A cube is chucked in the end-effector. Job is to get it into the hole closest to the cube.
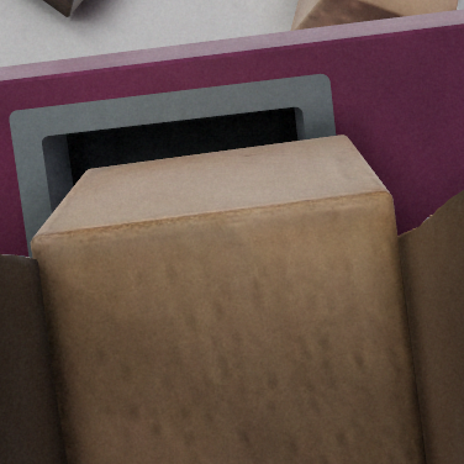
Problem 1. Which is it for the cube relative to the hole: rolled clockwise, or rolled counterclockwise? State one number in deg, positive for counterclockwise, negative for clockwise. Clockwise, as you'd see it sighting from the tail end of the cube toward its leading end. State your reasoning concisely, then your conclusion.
Across its leading end, its midline runs from (104, 292) to (364, 261)
Matched to the hole, that would run from (104, 290) to (365, 264)
So it's rolled about 1° counterclockwise
So: +1
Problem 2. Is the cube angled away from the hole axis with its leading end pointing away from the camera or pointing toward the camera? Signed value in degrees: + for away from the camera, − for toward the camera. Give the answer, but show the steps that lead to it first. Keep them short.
If it were straight, the cube would be seen about 17° from end-on
It's seen about 18° from end-on
Its tail end leans 18 - 17 = 1° away from the camera, so its leading end points toward the camera
So: -1
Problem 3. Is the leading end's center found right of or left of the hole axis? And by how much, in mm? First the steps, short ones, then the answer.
Leading end at (232, 277), hole at (185, 248)
Gap along the axis ≈ 4.6 mm
Pushed straight in, it lands at (232, 266)
Its miss has a component of 47.8 px right
Scale that way ≈ 8.31 px/mm
Offset = 47.8 / 8.31 = 5.8 mm
So: right, 5.8 mm
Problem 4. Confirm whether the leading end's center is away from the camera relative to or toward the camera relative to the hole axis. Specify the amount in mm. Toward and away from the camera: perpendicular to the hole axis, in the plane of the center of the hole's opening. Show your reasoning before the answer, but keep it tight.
Leading end at (232, 277), hole at (185, 248)
Gap along the axis ≈ 4.6 mm
Pushed straight in, it lands at (232, 266)
Its miss has a component of 14.1 px away from the camera
Scale that way ≈ 8.07 px/mm
Offset = 14.1 / 8.07 = 1.7 mm
So: away, 1.7 mm
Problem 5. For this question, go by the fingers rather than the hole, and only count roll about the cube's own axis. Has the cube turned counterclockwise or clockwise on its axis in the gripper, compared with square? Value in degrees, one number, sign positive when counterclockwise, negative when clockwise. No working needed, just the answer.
+1
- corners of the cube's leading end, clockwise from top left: (84, 168), (347, 132), (381, 386), (124, 413)
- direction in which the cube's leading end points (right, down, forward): [0.09, -0.12, 0.99]
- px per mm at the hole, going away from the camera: 8.1
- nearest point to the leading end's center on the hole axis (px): (184, 258)
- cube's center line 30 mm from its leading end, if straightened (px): (234, 384)
